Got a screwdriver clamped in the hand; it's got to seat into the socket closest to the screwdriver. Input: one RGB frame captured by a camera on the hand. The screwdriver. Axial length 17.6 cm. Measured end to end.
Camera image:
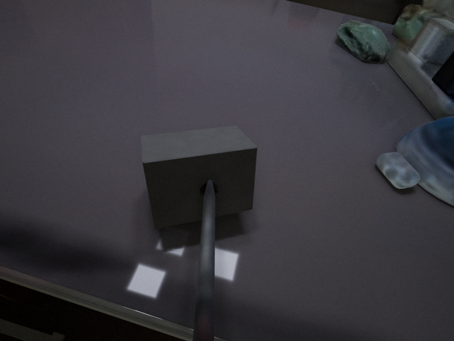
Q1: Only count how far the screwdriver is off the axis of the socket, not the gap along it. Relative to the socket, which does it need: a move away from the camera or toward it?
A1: away

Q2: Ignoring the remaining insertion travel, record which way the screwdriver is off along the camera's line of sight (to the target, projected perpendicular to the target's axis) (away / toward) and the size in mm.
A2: Toward, 8.9 mm

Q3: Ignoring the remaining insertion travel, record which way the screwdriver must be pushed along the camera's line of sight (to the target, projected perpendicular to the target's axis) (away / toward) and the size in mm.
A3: Away, 8.9 mm

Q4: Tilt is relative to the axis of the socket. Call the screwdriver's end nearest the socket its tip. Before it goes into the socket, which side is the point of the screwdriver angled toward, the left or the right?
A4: It's angled toward the right.

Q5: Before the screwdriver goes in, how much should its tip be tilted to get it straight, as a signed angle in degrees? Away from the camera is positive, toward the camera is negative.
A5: -6°
